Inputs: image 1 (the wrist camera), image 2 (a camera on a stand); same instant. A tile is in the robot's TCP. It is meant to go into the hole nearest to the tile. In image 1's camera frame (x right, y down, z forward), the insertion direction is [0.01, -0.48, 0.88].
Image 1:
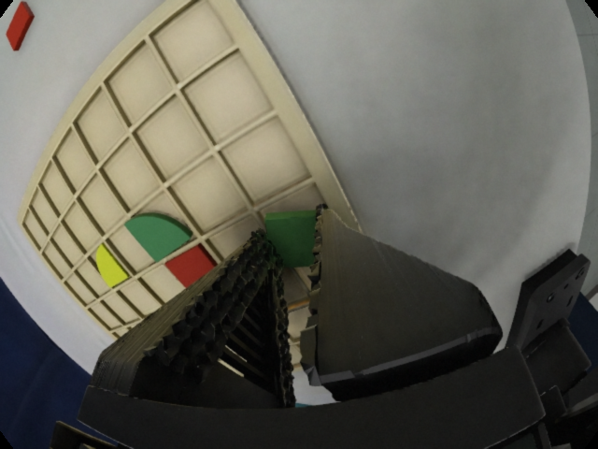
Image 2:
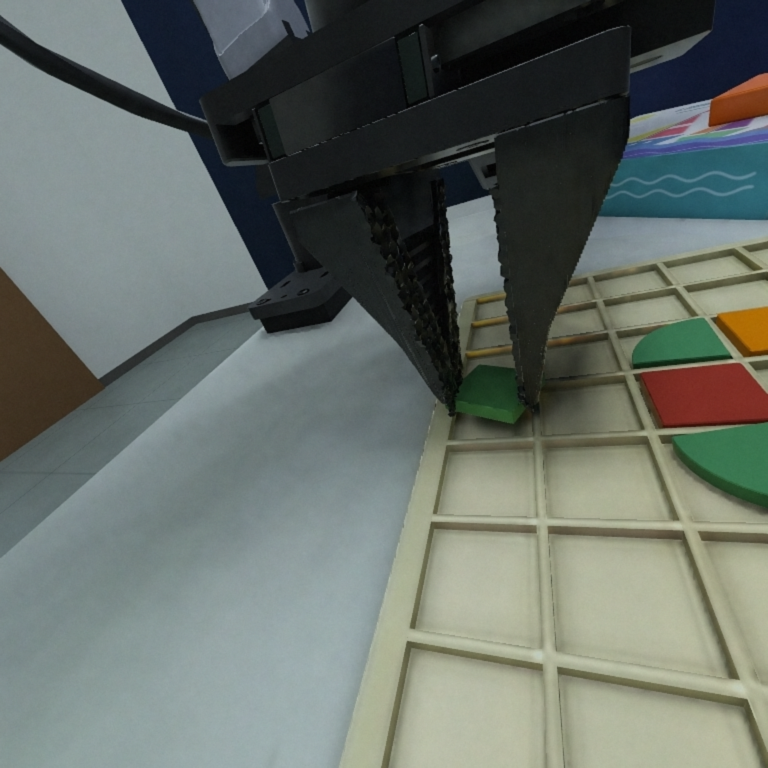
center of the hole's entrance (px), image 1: (300, 224)
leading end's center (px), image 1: (300, 237)
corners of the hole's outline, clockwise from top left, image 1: (255, 212), (315, 181), (343, 235), (288, 259)
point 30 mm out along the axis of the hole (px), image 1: (300, 268)
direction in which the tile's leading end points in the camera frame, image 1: [0.00, -0.56, 0.83]
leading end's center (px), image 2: (495, 396)
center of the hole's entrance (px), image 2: (490, 411)
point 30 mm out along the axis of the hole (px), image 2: (474, 338)
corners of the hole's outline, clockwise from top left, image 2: (456, 391), (530, 384), (533, 436), (447, 440)
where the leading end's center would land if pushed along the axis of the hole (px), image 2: (496, 404)
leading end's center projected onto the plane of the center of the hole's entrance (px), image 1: (300, 232)

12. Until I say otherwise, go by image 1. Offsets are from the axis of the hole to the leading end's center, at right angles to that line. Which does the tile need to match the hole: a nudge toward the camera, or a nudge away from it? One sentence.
It needs a nudge toward the camera.

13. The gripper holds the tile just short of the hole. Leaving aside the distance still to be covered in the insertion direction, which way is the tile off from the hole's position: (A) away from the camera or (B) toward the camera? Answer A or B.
A

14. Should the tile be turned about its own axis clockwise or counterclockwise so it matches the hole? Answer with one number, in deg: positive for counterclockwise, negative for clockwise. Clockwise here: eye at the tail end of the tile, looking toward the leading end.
24

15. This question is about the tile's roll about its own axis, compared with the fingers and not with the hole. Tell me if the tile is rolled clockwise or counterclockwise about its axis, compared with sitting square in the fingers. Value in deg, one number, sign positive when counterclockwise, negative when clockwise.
-18

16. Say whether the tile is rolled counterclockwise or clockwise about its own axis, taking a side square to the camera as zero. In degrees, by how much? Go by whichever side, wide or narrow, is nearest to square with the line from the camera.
counterclockwise, 4 deg

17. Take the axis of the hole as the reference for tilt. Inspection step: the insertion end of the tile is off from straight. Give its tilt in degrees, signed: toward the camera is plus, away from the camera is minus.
5°

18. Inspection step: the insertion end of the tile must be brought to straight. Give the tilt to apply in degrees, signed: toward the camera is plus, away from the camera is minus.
-5°
